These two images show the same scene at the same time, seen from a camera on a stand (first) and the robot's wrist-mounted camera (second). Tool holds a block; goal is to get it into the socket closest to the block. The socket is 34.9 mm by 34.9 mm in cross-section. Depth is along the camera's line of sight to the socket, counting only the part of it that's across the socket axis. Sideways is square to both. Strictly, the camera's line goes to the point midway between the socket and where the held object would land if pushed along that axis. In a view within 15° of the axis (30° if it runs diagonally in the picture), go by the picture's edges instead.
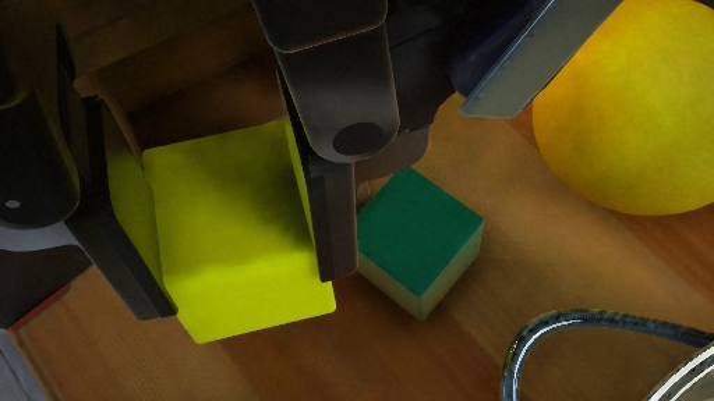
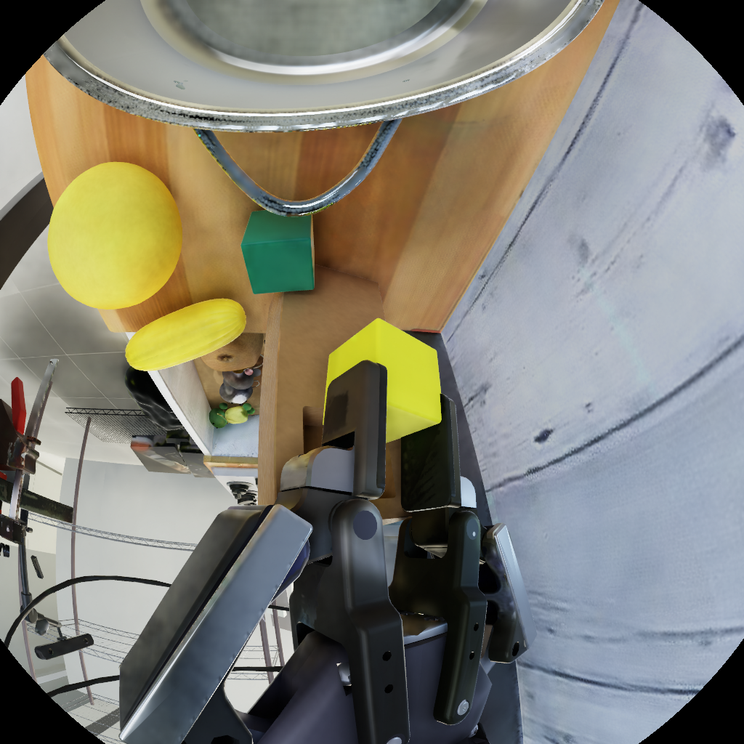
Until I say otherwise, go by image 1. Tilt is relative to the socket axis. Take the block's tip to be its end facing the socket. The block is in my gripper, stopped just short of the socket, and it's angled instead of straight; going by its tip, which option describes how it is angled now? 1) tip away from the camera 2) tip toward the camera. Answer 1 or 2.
1

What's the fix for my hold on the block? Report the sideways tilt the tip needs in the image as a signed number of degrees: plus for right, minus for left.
-12°

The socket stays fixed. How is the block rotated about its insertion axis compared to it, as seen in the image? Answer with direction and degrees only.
clockwise 5 degrees

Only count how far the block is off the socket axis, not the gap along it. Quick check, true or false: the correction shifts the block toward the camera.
True
